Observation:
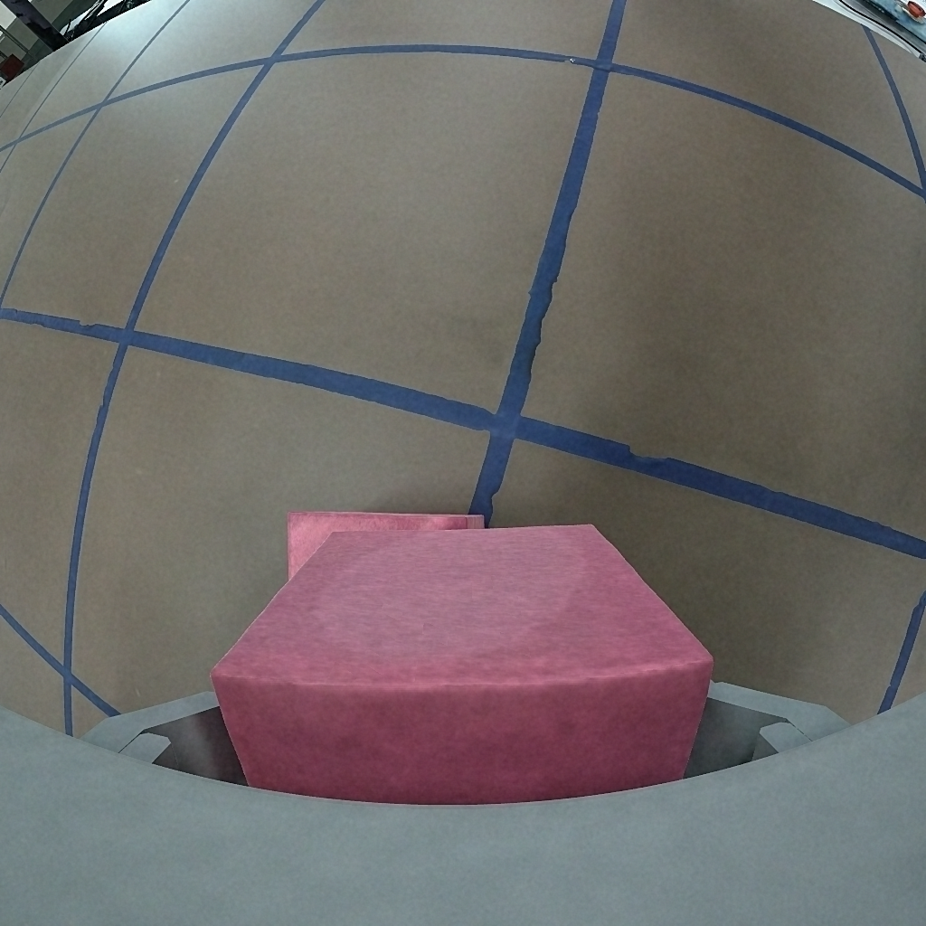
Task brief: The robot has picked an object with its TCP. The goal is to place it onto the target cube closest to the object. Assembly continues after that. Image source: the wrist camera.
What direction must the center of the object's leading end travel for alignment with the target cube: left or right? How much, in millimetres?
left, 32.9 mm

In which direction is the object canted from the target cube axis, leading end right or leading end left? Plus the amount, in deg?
left, 8°

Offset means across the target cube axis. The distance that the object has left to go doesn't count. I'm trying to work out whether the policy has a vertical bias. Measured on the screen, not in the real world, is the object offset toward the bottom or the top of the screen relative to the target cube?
Bottom

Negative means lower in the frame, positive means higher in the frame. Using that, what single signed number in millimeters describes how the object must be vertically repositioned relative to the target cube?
+1.1 mm

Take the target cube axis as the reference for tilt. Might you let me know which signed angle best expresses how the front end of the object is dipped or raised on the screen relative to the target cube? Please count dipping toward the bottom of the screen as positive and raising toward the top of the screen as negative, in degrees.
-14°
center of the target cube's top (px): [371, 608]
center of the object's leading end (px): [464, 645]
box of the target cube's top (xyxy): [286, 511, 468, 704]
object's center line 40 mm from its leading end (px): [463, 761]
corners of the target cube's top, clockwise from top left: [286, 511], [468, 514], [467, 704], [292, 684]
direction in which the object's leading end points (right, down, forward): [0.00, -0.15, 0.99]
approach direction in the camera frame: [0.14, 0.09, 0.99]
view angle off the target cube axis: 23°
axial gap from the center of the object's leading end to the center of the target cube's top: 29.2 mm
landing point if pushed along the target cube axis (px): [477, 617]
